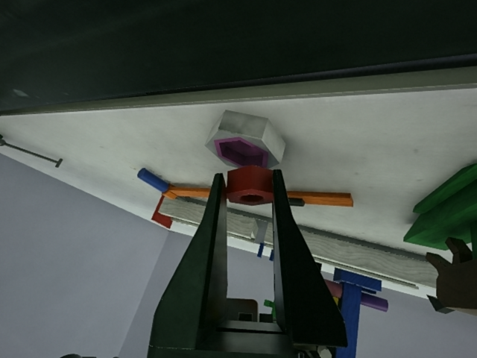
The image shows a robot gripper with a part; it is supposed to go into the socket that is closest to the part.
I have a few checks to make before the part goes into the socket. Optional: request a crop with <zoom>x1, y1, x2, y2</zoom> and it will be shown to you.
<zoom>160, 80, 330, 250</zoom>
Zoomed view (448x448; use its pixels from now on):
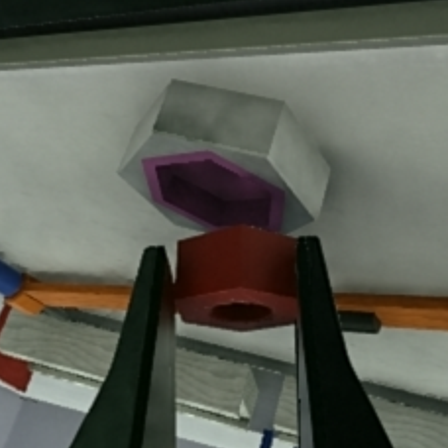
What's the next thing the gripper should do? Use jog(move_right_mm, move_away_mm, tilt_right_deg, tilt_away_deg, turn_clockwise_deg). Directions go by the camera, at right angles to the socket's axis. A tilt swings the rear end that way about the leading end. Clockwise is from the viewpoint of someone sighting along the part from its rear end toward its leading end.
jog(-10.5, 5.8, -15, 1, 0)
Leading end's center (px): (241, 254)
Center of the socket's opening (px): (213, 196)
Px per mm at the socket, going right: 4.1
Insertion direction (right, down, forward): [0.29, -0.88, 0.37]
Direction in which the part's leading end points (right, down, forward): [0.03, -0.93, 0.38]
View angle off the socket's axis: 62°
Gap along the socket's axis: 15 mm
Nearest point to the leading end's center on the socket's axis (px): (195, 249)
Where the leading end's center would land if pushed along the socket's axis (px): (258, 198)
